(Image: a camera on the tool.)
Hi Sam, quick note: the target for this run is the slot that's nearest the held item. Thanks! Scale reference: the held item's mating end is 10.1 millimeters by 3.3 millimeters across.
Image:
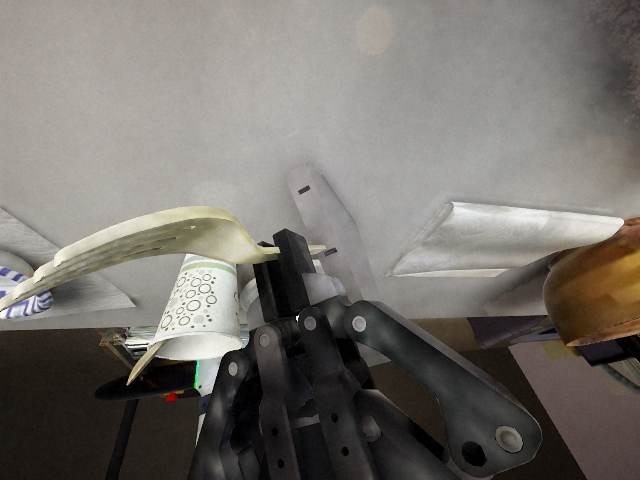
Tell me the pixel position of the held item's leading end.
[320, 249]

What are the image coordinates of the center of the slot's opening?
[330, 251]

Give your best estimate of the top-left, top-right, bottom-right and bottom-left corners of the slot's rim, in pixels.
[323, 252], [335, 246], [337, 251], [325, 256]

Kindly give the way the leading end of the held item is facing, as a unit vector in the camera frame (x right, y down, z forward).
[0.31, 0.01, 0.95]

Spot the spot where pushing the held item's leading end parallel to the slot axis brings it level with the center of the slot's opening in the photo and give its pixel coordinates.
[325, 248]

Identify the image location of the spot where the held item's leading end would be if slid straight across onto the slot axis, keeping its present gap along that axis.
[325, 252]

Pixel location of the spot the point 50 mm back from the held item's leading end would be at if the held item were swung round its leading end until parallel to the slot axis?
[290, 253]

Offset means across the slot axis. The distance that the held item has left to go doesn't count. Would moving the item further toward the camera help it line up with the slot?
Yes

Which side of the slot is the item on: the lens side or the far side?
the far side

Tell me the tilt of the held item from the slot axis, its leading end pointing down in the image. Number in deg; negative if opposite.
1

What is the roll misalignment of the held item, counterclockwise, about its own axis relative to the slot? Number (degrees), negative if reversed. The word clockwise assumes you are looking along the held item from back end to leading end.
3

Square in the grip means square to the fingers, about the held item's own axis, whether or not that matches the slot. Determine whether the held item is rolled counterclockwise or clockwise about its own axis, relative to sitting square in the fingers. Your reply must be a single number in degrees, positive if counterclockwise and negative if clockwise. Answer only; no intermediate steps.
2

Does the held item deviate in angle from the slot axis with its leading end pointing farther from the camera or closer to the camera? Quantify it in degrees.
farther, 1°

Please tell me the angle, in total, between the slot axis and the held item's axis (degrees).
1°
